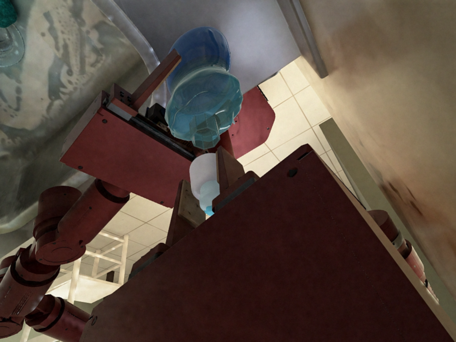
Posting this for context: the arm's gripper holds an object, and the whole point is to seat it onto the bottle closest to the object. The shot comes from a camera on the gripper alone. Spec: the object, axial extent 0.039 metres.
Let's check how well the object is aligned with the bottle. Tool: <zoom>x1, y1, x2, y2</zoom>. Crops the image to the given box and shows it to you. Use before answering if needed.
<zoom>160, 80, 290, 210</zoom>
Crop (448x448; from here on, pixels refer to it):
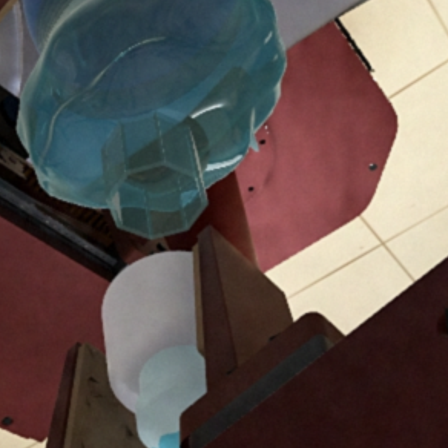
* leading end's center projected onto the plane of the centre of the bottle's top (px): [155, 200]
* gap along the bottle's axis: 37 mm
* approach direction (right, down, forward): [-0.16, -0.73, 0.66]
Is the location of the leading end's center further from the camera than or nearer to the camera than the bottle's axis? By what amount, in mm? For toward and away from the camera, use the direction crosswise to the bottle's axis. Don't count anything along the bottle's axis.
0 mm
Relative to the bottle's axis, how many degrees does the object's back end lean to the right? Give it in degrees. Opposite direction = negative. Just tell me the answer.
1
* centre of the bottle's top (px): [157, 201]
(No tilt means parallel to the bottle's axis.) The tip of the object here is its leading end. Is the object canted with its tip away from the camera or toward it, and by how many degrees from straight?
Tip away from the camera, 9°
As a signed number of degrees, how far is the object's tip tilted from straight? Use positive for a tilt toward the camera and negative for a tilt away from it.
-9°
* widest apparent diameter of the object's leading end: 140 px
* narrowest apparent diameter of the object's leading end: 108 px
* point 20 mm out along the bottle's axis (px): [166, 257]
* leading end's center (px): [172, 308]
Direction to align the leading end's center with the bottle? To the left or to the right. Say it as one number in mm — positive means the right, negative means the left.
0
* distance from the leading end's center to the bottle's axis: 1 mm
